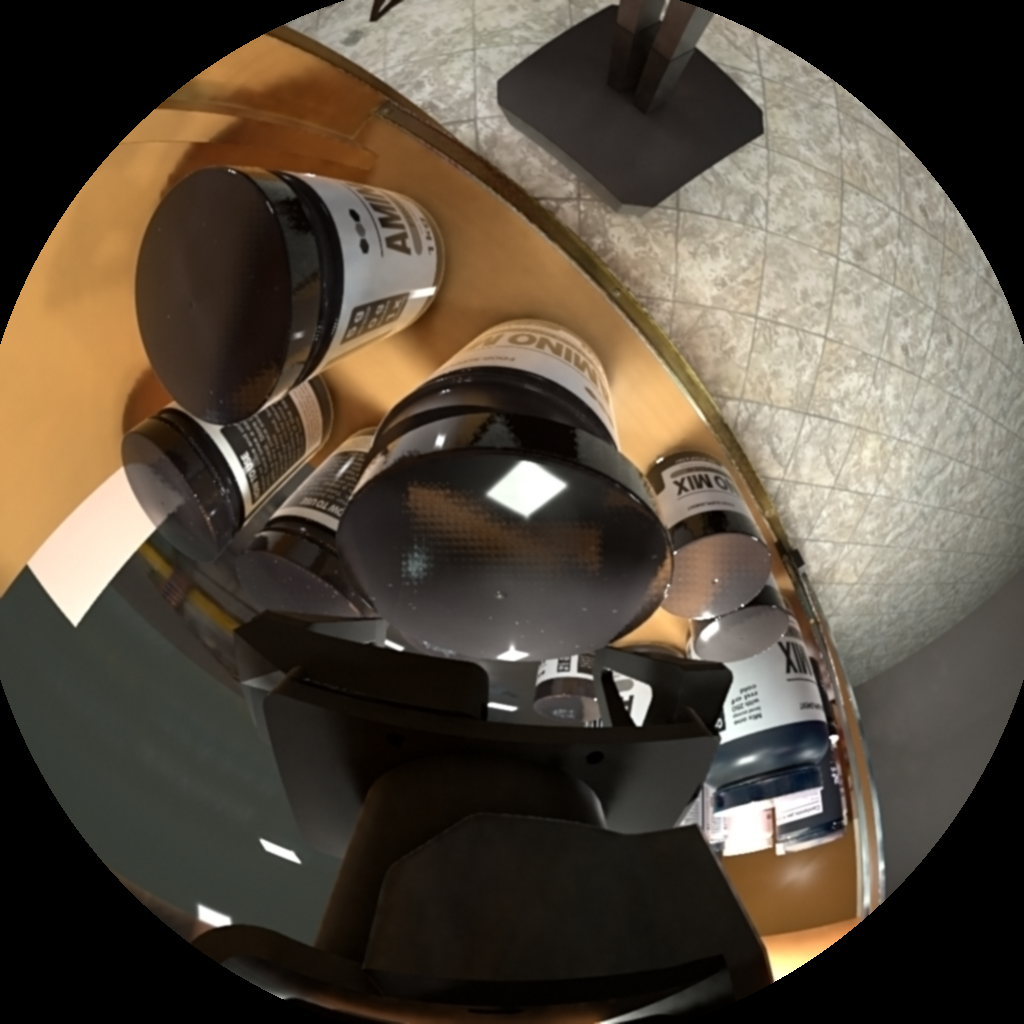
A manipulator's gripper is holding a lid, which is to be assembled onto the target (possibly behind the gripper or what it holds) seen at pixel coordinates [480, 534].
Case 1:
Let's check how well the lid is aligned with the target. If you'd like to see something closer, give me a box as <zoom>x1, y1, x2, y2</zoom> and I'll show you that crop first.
<zoom>270, 230, 840, 800</zoom>
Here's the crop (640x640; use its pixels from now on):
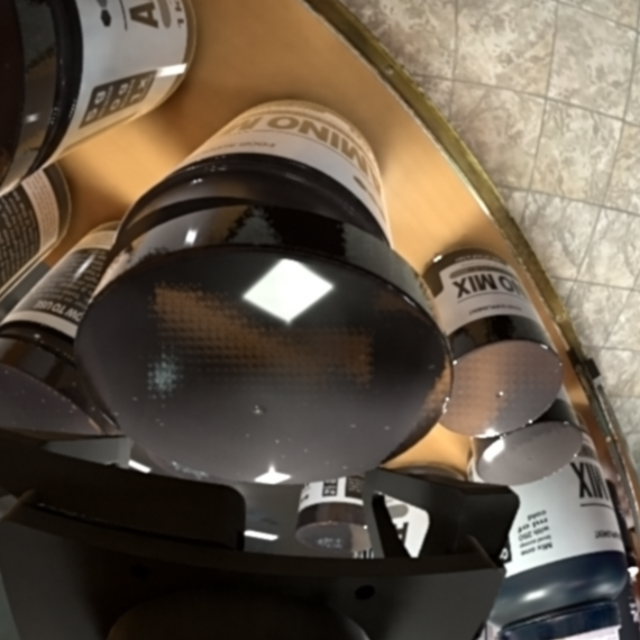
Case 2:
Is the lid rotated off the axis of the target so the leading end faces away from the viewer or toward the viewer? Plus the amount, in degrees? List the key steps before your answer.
Leading end at (264, 363)
10 mm back along its center line: (261, 386)
If it were straight, that would be at (258, 384)
The difference has a component of 1.3 px away from the viewer
At about 1.97 px/mm, that's 1.3 / 1.97 = 0.7 mm
Its back end leans asin(0.7 / 10) = 4° that way, so its leading end points toward the viewer
Answer: Toward, 4°
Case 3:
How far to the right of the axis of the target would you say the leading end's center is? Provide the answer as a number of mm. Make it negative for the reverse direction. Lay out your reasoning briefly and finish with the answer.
Leading end at (264, 363), target at (236, 341)
Gap along the axis ≈ 10.2 mm
Pushed straight on, it lands at (269, 344)
Its miss has a component of 32.1 px to the right
Scale that way ≈ 2.71 px/mm
Offset = 32.1 / 2.71 = 11.8 mm
Answer: 11.8
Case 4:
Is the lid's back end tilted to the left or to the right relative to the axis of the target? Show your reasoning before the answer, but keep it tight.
Leading end at (264, 363)
10 mm back along its center line: (261, 386)
If it were straight, that would be at (258, 384)
The difference has a component of 3.4 px to the right
At about 3.0 px/mm, that's 3.4 / 3.0 = 1.1 mm
Its back end leans asin(1.1 / 10) = 6° that way, so its leading end points to the left
Answer: Right
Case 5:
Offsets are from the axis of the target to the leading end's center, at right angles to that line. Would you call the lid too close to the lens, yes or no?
Yes
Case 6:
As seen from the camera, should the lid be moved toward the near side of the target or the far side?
far
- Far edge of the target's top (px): (214, 426)
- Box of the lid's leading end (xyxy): [93, 205, 441, 448]
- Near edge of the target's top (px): (273, 203)
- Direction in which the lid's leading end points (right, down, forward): [0.07, -0.69, 0.72]
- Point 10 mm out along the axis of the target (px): (229, 360)
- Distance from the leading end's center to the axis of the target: 12.4 mm
